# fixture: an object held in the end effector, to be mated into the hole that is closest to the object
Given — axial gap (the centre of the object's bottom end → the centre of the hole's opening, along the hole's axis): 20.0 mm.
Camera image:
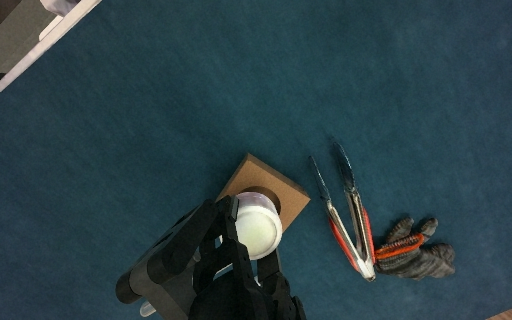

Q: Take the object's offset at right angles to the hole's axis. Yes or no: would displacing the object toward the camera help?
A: No
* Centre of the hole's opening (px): [256, 208]
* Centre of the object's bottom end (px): [249, 216]
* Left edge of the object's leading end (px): [222, 218]
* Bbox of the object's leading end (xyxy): [222, 191, 275, 239]
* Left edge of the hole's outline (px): [231, 209]
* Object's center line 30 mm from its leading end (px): [251, 233]
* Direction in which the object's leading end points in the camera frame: [-0.09, -0.23, 0.97]
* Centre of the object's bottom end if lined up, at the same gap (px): [256, 218]
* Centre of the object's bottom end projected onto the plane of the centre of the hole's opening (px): [249, 206]
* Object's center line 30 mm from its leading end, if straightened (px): [249, 235]
